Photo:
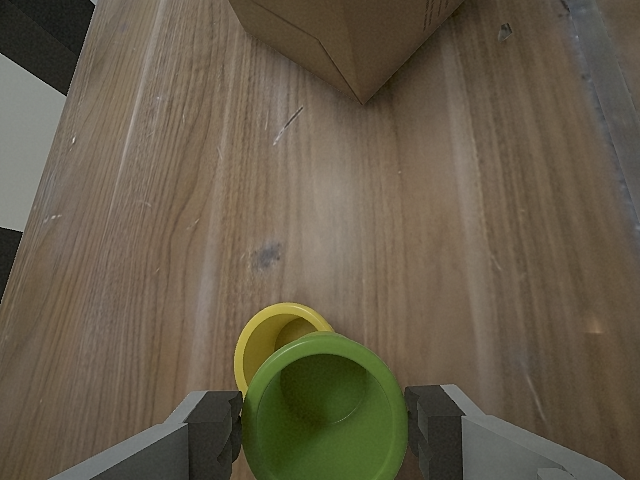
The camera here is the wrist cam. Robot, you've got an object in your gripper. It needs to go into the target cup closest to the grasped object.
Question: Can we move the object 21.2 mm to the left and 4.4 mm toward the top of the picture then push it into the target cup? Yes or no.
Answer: No. Swing the object's tail end 14.2° to the left and 8.7° toward the top of the picture, pivoting on its leading end. Then make that move, and push it straight in.
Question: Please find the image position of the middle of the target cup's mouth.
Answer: (283, 361)
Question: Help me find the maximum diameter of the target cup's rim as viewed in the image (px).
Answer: 101 px
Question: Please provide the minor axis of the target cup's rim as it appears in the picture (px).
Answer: 86 px
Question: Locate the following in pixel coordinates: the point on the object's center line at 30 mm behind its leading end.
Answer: (324, 414)
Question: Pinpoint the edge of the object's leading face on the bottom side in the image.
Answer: (323, 425)
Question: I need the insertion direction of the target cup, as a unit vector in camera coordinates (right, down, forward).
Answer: [0.26, 0.25, 0.93]
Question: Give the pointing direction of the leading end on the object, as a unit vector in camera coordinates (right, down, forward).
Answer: [0.01, 0.11, 0.99]
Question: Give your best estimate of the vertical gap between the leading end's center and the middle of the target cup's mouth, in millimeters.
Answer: 5.9 mm
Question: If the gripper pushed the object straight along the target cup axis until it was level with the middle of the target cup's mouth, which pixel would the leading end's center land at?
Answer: (326, 374)
